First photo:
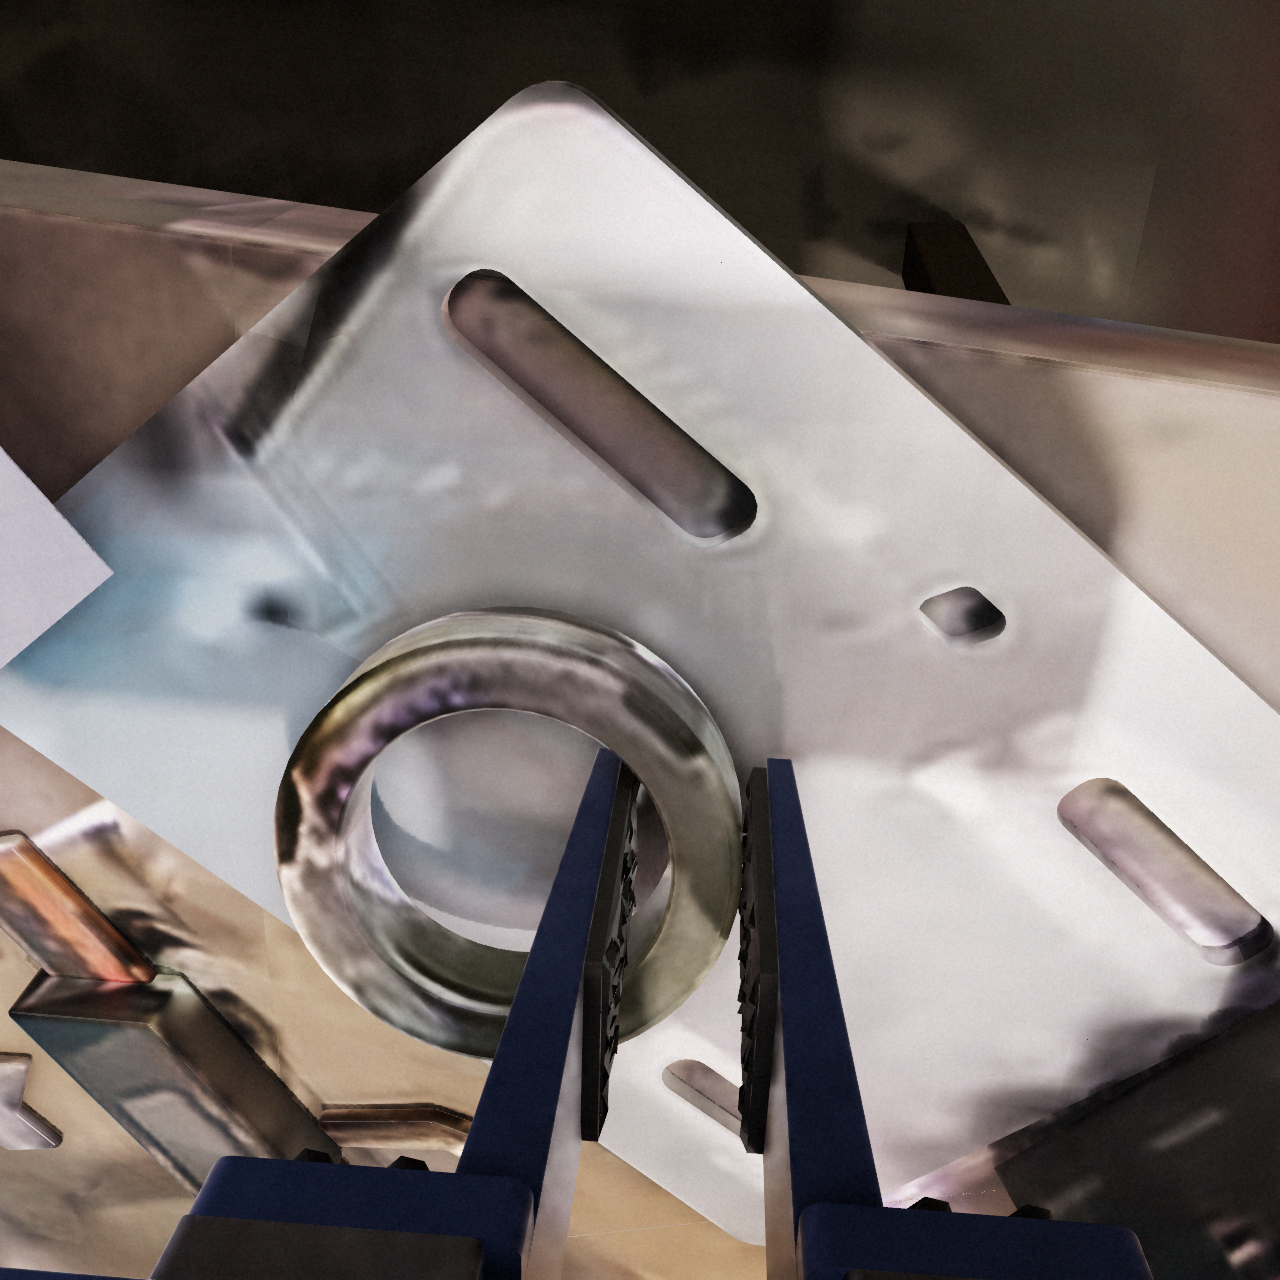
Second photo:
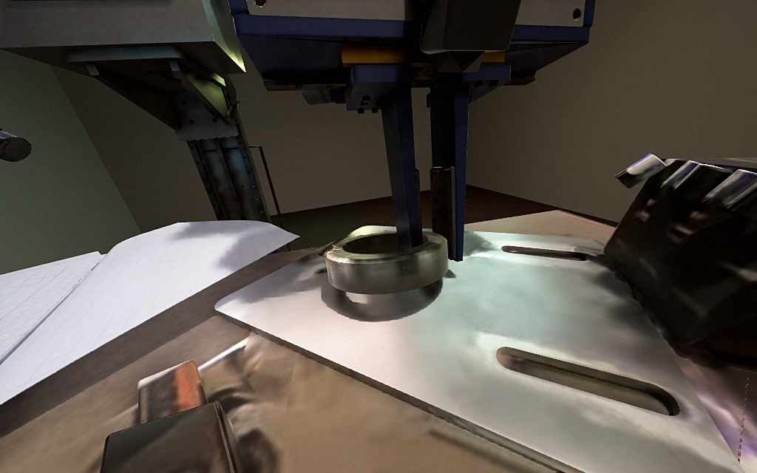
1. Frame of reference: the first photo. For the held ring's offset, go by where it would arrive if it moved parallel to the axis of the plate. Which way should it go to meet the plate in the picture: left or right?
Right
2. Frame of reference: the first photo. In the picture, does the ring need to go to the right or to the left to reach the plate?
It needs to go to the right.
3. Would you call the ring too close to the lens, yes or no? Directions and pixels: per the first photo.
No
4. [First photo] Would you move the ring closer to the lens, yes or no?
Yes
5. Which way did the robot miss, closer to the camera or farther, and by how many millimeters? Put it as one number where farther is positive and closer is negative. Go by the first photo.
+5.1 mm
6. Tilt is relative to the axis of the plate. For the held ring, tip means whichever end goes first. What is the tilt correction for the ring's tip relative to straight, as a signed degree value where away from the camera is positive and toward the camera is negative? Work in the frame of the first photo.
-11.7°
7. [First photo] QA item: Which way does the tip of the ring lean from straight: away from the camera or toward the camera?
The tip leans 11.7° away from the camera.
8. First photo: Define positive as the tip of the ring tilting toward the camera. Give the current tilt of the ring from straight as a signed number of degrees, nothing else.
-11.7
